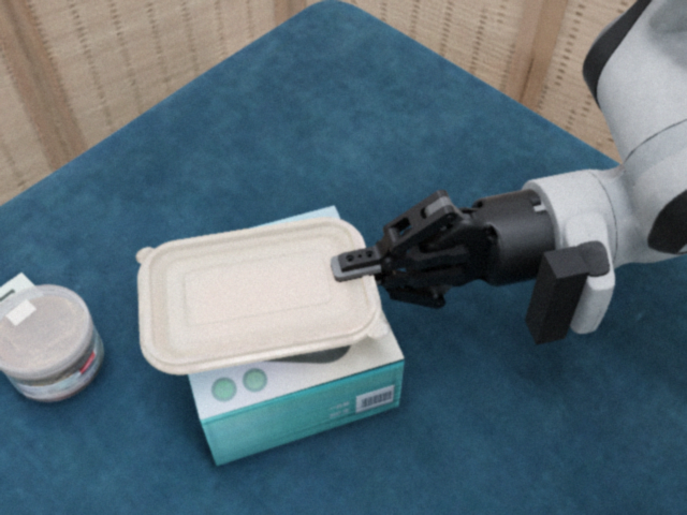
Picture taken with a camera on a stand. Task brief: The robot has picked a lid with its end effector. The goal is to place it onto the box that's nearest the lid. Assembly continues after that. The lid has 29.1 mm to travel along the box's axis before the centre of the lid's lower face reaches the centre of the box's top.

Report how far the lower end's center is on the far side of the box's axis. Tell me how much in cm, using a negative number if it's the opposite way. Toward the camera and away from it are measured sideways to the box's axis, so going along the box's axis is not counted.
-0.48

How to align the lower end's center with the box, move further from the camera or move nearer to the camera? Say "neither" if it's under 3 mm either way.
further

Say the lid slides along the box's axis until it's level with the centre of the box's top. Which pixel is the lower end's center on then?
(259, 310)

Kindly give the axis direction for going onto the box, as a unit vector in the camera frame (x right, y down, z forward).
[-0.03, 0.57, 0.82]

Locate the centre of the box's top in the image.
(274, 303)

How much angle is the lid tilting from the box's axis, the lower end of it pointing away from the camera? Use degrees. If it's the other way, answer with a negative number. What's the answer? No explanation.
-4

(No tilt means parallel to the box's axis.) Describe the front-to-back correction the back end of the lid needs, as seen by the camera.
Leaning toward the camera

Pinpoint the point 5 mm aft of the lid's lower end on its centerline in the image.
(256, 287)

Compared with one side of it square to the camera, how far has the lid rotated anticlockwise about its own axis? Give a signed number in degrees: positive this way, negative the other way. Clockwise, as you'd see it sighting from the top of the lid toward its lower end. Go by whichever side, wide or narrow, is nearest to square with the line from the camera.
-1

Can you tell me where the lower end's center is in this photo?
(257, 291)

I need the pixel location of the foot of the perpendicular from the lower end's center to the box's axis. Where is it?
(272, 284)

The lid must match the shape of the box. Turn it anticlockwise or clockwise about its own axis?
anticlockwise

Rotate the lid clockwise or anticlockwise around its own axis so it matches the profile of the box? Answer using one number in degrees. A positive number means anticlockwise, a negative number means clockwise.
9

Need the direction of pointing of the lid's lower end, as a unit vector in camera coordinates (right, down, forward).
[0.02, 0.62, 0.78]

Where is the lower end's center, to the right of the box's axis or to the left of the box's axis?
left

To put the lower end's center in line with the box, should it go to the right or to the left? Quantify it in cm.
right, 1.25 cm
